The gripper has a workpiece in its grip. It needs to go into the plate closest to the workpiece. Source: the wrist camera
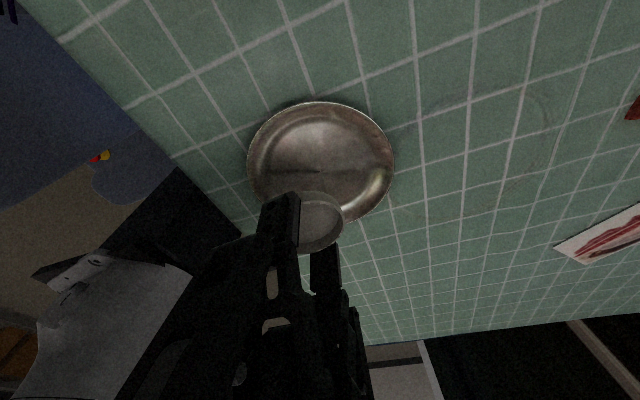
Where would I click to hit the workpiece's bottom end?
[306, 219]
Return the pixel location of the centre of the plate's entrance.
[319, 179]
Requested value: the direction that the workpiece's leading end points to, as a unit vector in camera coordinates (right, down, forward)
[-0.23, -0.62, 0.75]
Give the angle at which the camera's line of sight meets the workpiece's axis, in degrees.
45
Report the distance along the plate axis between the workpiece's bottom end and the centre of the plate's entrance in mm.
57.8 mm
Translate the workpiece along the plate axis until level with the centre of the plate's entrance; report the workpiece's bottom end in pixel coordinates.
[308, 175]
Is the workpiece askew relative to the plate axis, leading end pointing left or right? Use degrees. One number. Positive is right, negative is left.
-13
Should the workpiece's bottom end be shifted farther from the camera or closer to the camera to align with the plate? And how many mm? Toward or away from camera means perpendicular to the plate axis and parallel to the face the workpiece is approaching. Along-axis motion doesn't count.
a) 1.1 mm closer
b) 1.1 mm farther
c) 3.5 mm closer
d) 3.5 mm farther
d
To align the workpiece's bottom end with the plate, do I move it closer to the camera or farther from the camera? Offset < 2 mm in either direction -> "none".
farther
